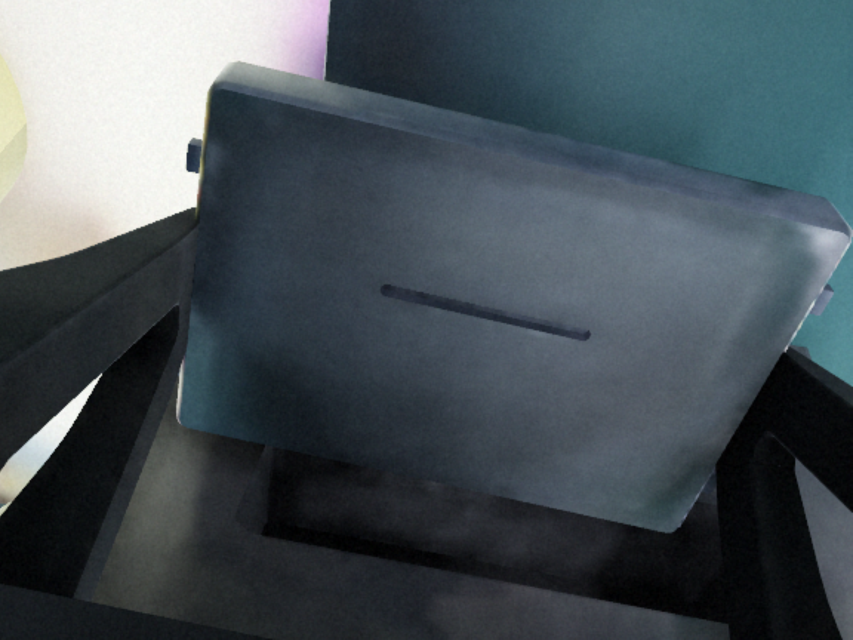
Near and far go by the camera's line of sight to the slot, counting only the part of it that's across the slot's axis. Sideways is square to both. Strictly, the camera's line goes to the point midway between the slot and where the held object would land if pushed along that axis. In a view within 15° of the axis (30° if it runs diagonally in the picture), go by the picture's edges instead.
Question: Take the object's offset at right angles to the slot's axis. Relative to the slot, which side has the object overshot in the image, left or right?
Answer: Left
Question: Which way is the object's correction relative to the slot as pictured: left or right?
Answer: Right
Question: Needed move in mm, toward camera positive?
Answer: 2.6 mm
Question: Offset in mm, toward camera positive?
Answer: -2.6 mm
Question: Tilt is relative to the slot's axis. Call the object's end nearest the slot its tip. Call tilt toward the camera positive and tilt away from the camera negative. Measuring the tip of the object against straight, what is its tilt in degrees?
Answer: +8°
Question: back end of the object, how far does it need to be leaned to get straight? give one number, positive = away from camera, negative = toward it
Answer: -8°
